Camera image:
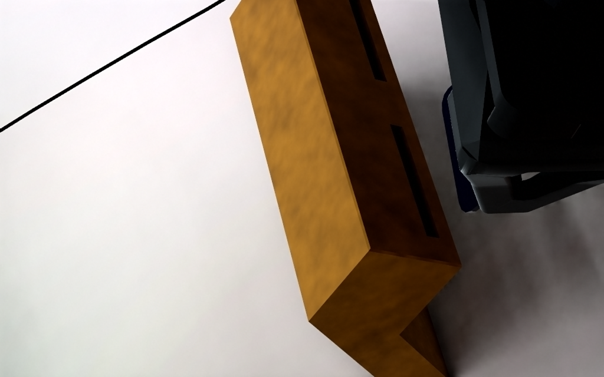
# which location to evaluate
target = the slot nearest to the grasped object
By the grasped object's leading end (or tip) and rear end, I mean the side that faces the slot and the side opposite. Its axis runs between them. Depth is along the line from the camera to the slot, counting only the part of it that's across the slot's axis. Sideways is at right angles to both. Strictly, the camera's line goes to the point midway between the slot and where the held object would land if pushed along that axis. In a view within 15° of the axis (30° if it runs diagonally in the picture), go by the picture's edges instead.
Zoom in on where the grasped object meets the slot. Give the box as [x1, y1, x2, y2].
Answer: [300, 70, 520, 290]
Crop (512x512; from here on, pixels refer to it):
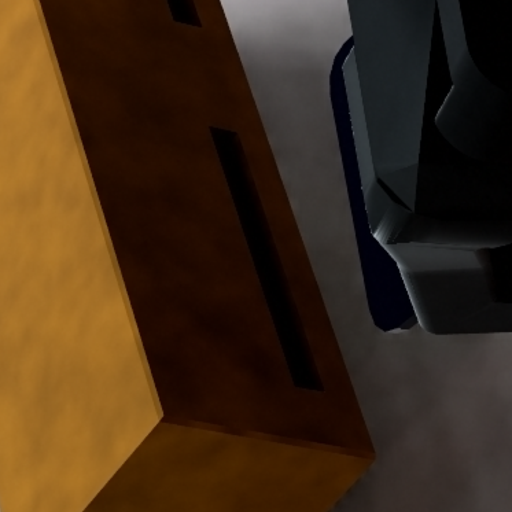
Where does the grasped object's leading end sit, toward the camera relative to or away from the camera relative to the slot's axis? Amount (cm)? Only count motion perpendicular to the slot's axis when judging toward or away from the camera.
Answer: Away, 0.65 cm
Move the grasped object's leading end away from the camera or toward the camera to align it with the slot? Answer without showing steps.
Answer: Toward
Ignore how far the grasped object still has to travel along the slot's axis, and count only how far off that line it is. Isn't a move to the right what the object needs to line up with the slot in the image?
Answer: No
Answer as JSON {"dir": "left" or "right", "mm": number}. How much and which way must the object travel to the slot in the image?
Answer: {"dir": "left", "mm": 4.3}
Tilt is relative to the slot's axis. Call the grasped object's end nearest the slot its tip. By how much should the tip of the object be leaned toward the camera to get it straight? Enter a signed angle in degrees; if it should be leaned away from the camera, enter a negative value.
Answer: 13°
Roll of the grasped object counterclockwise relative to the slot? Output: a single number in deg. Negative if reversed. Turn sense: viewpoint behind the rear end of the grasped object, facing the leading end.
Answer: 1
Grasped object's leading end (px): (355, 201)
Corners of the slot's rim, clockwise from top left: (208, 126), (237, 132), (325, 392), (294, 386)
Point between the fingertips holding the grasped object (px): (440, 118)
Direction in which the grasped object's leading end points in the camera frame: [-0.44, 0.44, 0.78]
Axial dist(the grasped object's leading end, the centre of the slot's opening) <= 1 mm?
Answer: No
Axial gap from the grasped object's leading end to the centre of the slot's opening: 1.09 cm
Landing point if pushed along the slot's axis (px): (309, 255)
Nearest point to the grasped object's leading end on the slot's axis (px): (311, 201)
